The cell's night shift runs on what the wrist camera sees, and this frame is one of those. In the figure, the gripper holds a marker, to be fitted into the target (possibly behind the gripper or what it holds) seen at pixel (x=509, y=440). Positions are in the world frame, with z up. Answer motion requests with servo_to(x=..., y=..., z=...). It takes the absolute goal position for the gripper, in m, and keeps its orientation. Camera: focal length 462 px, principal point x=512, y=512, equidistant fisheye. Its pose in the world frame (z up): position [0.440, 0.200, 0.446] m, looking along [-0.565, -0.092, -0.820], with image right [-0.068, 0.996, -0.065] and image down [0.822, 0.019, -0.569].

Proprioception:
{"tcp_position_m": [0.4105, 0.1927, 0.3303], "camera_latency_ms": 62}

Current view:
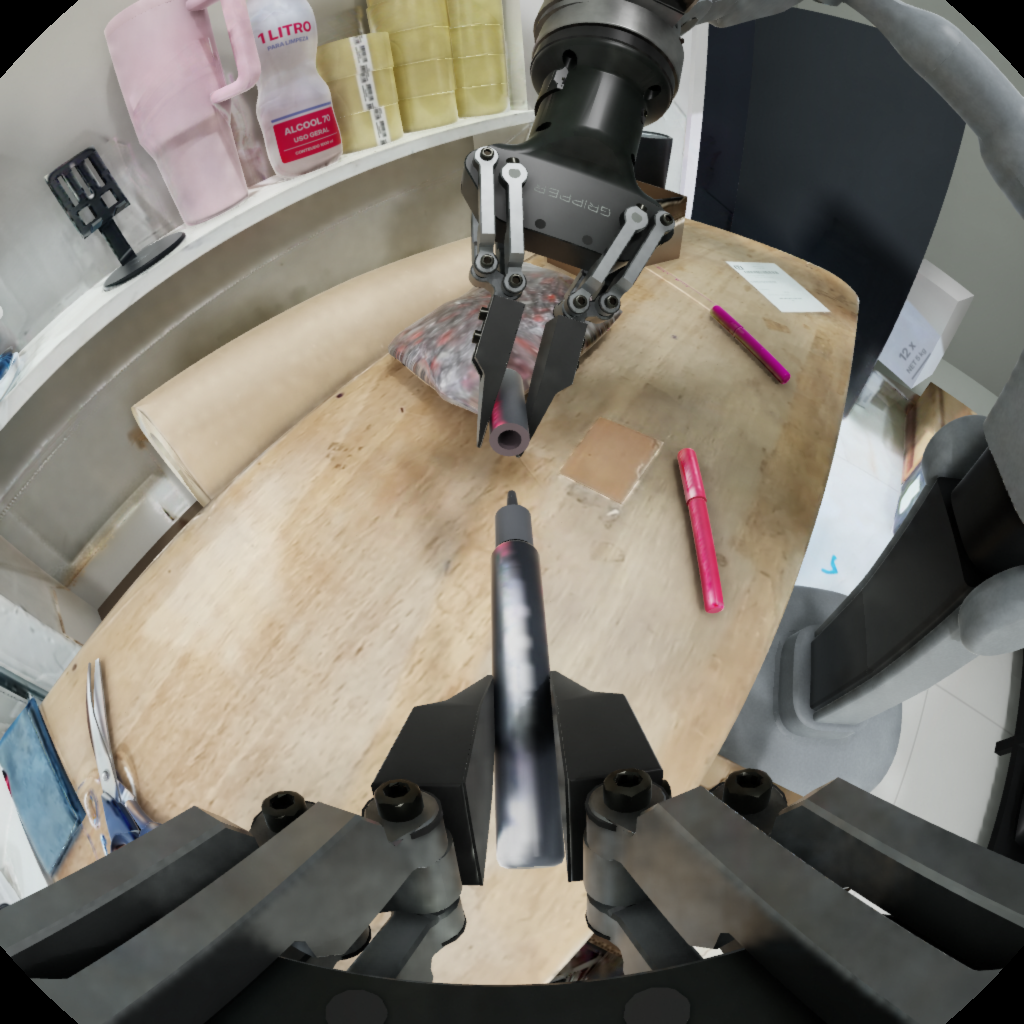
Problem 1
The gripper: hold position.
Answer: servo_to(x=0.4105, y=0.1927, z=0.3303)
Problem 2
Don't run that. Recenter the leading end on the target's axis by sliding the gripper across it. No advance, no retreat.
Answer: servo_to(x=0.4096, y=0.1931, z=0.3347)
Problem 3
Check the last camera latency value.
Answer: 62 ms
